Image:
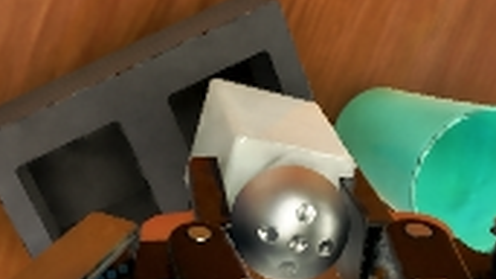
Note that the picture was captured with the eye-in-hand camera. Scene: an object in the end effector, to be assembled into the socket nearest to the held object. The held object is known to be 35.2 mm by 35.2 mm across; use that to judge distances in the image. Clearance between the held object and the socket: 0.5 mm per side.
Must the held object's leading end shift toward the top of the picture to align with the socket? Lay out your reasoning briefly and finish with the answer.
Leading end at [250, 142], socket at [237, 122]
Gap along the axis ≈ 6.4 mm
Pushed straight in, it lands at [243, 137]
Its miss has a component of 15.7 px toward the bottom of the picture
Scale that way ≈ 2.97 px/mm
Offset = 15.7 / 2.97 = 5.3 mm
Final answer: yes
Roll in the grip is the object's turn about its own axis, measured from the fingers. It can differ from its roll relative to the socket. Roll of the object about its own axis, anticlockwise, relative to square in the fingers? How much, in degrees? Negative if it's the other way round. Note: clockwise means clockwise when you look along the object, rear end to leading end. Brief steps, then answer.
Across its leading end, its midline runs from [196, 129] to [303, 155]
Square in the fingers, that would run from [195, 143] to [305, 142]
So it's rolled about 15° clockwise
Final answer: -15
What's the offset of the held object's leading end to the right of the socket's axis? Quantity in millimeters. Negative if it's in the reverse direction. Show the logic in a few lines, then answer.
Leading end at [250, 142], socket at [237, 122]
Gap along the axis ≈ 6.4 mm
Pushed straight in, it lands at [243, 137]
Its miss has a component of 7.3 px to the right
Scale that way ≈ 2.93 px/mm
Offset = 7.3 / 2.93 = 2.5 mm
Final answer: 2.5
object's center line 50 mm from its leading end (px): [275, 195]
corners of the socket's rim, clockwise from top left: [165, 96], [267, 48], [304, 146], [207, 193]
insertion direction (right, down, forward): [-0.18, -0.23, 0.95]
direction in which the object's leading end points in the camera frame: [0.02, -0.24, 0.97]
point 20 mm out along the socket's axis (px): [257, 137]
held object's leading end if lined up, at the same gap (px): [243, 126]
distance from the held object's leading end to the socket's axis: 5.8 mm
